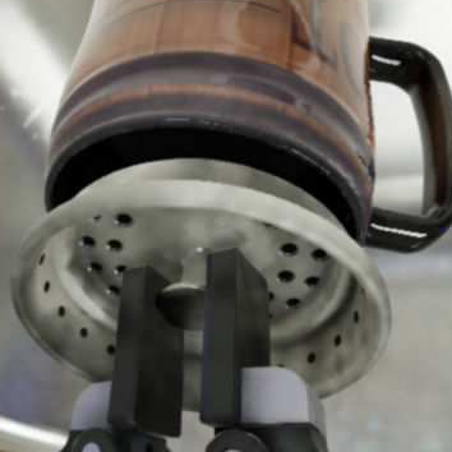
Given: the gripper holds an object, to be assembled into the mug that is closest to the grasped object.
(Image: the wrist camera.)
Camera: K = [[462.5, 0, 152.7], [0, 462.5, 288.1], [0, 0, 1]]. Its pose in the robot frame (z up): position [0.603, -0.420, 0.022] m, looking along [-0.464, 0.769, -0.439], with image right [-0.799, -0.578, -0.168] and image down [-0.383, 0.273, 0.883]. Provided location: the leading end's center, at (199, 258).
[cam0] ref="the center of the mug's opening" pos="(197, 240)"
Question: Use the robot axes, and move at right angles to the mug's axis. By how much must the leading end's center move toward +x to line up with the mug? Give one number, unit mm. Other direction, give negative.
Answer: -3
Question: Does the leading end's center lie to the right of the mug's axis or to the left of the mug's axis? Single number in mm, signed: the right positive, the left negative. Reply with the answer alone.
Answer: 1
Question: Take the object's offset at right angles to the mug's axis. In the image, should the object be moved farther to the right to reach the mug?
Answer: No
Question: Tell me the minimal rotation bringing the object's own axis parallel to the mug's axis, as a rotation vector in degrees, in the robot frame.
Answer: [-9, -6, 0]
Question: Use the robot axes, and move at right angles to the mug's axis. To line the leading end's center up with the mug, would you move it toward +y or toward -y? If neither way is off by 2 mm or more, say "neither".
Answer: +y
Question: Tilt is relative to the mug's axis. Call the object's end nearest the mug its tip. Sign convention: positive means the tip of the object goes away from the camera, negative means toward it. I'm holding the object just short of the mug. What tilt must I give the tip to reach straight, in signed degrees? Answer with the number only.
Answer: -11
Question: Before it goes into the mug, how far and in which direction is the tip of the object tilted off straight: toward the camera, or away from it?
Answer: 11° away from the camera
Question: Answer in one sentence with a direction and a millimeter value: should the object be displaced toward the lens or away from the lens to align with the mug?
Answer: It should be displaced 6 mm away from the lens.
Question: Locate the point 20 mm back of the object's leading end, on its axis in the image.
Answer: (190, 323)
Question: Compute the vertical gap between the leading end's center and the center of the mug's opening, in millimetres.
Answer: 9 mm
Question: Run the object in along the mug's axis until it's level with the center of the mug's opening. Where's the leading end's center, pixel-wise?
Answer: (204, 228)
